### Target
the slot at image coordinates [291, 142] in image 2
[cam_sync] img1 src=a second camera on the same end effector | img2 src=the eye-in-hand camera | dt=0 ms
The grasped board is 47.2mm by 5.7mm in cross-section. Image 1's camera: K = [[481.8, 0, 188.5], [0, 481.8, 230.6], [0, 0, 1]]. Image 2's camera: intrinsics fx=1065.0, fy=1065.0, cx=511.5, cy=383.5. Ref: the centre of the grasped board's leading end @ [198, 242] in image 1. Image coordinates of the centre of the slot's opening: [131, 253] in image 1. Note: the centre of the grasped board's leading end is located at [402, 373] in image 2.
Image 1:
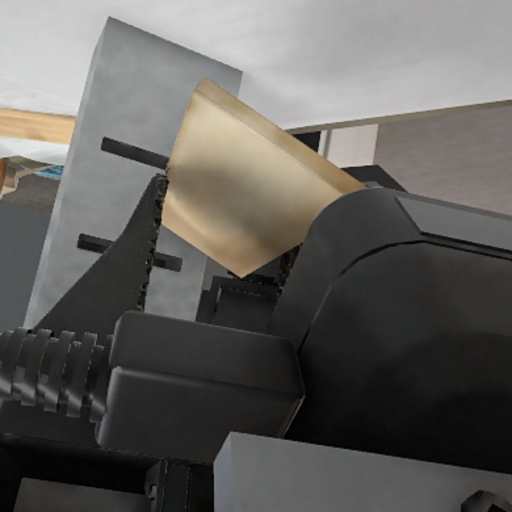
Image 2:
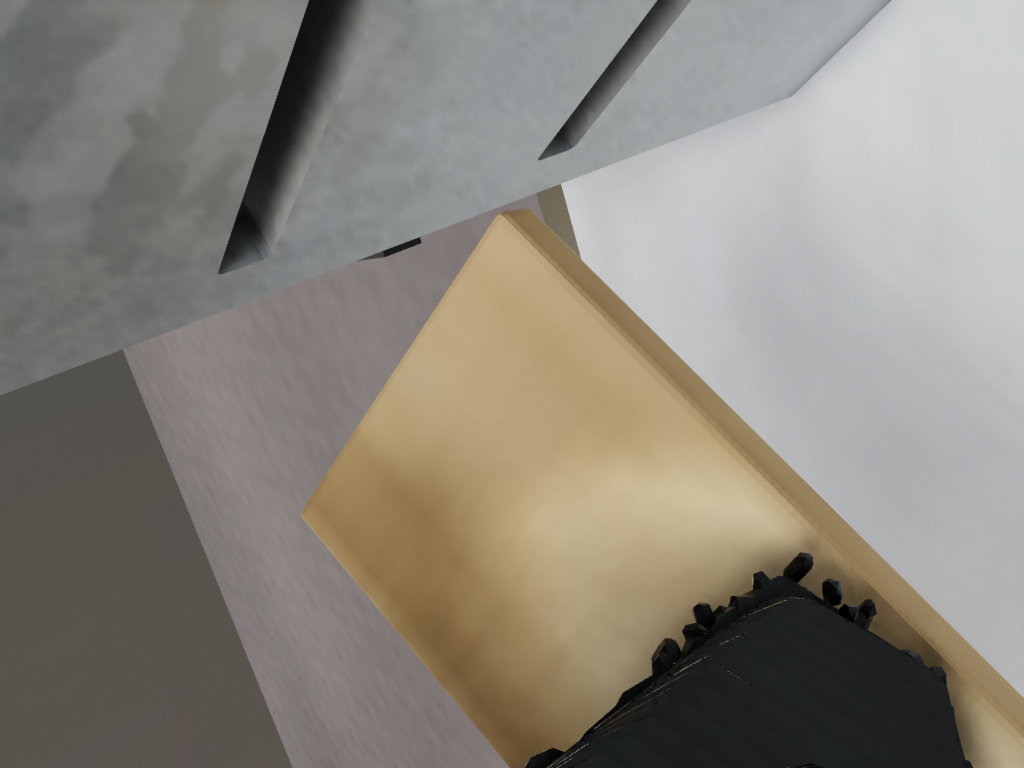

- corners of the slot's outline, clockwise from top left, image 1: [79, 232], [183, 258], [180, 272], [76, 247]
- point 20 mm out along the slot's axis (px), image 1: [144, 250]
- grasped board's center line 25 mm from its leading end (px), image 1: [211, 226]
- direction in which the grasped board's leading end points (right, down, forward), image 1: [-0.18, 0.26, 0.95]
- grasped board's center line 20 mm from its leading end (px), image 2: [525, 508]
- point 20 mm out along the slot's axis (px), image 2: [403, 336]
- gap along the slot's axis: 18 mm
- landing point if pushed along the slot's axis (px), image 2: [322, 234]
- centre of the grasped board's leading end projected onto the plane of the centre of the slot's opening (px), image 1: [183, 245]

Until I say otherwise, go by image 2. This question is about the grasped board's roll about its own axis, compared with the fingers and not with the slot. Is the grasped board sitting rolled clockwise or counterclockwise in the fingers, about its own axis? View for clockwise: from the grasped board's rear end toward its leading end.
clockwise

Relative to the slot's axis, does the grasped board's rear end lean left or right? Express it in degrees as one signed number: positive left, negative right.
-12

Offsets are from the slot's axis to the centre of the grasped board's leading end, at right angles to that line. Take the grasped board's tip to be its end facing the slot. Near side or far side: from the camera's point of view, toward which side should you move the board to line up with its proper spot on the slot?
Near side

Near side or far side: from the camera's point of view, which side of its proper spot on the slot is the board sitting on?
Far side

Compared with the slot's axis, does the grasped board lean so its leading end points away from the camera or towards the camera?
away

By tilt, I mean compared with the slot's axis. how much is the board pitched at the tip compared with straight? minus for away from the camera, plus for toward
-9°

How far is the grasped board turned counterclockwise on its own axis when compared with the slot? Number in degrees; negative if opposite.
-23

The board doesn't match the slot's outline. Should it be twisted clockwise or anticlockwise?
anticlockwise

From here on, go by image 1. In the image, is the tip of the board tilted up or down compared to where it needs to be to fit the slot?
down

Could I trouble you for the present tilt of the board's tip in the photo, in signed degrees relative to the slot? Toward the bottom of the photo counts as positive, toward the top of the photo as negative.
+11°

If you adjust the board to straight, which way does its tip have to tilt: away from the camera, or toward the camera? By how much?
Toward the camera, 9 degrees

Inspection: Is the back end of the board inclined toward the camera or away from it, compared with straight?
The back end is inclined 9° toward the camera.
